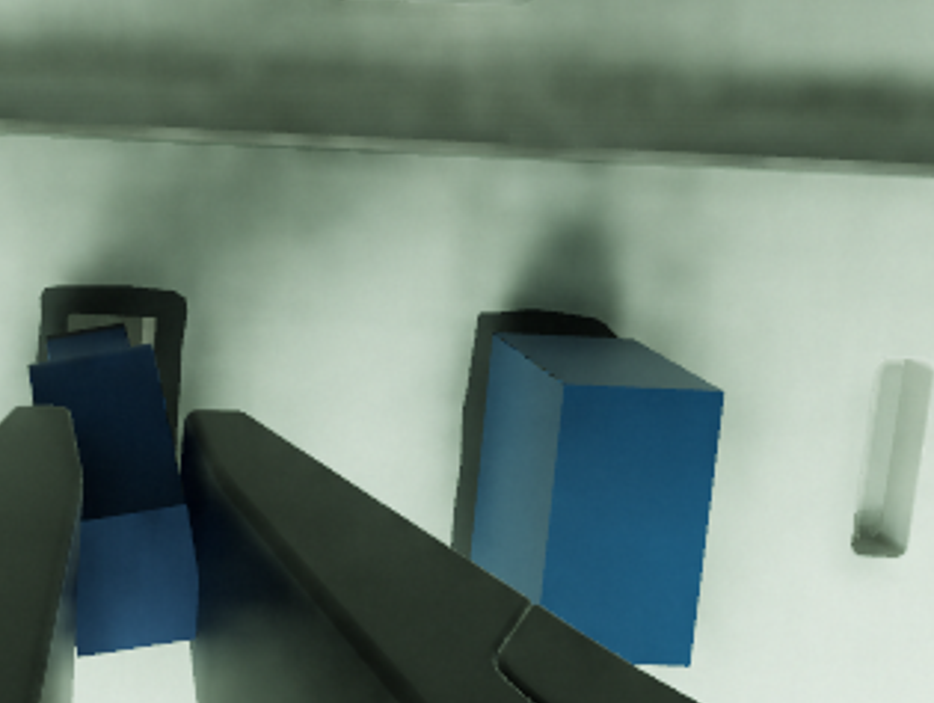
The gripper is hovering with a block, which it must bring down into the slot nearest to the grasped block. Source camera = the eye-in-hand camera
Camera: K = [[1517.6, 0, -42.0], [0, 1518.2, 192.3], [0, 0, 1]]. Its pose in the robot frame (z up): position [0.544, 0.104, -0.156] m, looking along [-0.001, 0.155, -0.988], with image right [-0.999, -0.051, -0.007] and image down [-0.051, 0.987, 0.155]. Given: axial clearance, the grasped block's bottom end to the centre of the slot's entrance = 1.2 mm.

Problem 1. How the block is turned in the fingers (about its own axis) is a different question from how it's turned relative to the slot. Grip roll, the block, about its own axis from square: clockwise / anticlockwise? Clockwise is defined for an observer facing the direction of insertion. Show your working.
Across its leading end, its midline runs from (64, 438) to (141, 425)
Square in the fingers, that would run from (63, 431) to (142, 432)
So it's rolled about 11° anticlockwise
So: Anticlockwise
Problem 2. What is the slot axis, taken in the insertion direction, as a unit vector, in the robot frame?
[0.00, 0.00, -1.00]
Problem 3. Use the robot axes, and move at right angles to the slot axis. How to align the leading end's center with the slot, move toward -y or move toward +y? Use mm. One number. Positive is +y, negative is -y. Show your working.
Move to the right ≈ 0.3 mm, along [-0.95, -0.33, 0.00]
Move away from the viewer ≈ 0.0 mm, along [-0.33, 0.95, 0.00]
y: 0.3 × -0.33 + 0.0 × 0.95 = -0.1 mm
So: -0.1
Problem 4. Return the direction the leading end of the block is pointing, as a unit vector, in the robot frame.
[-0.01, -0.08, -1.00]
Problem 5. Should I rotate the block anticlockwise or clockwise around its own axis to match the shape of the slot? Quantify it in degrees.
Clockwise, 14°
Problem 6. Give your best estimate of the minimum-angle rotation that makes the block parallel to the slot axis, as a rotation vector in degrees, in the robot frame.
[4, -1, 0]
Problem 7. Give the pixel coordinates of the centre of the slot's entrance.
(104, 427)
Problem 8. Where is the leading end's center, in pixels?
(102, 432)
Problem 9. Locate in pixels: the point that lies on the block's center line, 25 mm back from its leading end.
(130, 576)
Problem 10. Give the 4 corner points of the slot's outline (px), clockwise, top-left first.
(67, 312), (158, 316), (141, 539), (53, 535)
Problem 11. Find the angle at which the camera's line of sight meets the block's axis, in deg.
23°
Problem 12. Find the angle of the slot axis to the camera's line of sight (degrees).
18°
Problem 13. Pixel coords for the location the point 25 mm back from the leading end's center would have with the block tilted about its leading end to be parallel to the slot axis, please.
(135, 549)
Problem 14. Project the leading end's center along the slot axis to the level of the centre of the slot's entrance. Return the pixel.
(101, 427)
